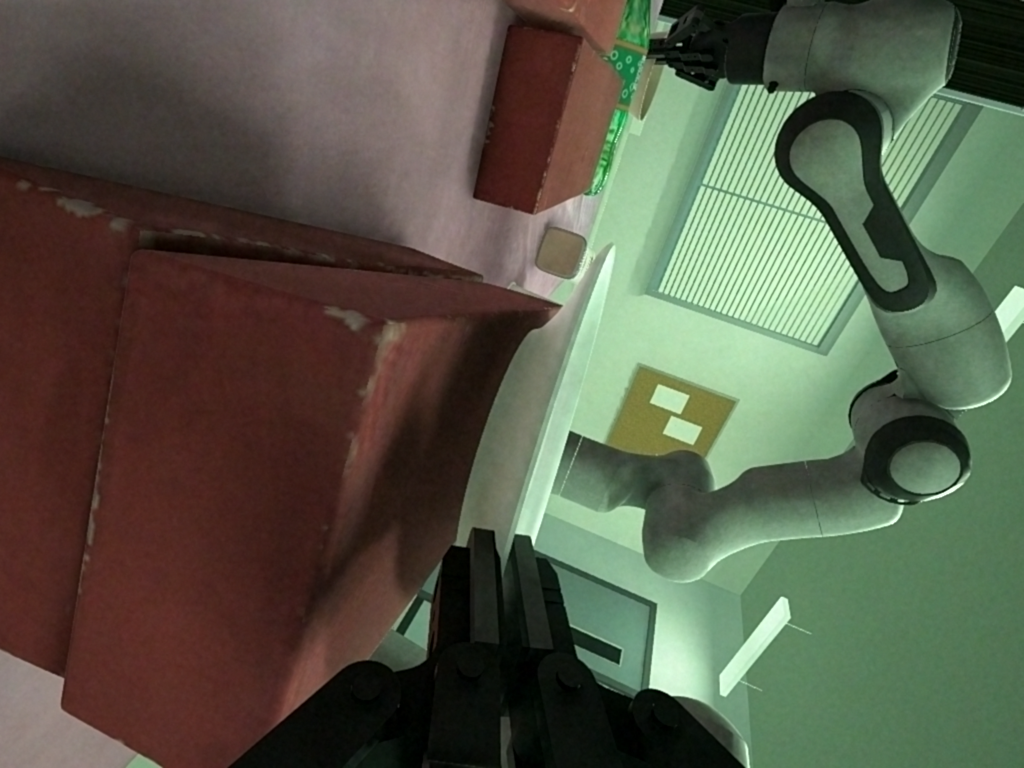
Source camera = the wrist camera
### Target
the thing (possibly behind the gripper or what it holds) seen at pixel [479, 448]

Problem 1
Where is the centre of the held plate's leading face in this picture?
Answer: (502, 444)
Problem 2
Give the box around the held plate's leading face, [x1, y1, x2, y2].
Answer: [454, 328, 538, 566]
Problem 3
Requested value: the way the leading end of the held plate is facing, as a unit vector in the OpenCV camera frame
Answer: [-0.95, -0.28, 0.16]
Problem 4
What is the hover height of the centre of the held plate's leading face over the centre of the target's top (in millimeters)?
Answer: 8 mm
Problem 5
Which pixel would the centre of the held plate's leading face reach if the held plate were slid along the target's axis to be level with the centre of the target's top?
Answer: (483, 437)
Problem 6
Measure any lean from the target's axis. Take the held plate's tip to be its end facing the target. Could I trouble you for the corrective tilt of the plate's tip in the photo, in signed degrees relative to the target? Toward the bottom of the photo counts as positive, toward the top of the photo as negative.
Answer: -4°
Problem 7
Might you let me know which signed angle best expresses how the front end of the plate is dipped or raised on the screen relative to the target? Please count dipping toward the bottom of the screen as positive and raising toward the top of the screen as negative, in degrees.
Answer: +4°
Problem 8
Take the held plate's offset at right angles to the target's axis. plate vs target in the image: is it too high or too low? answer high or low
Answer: high
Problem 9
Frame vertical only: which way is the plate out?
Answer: Toward the top
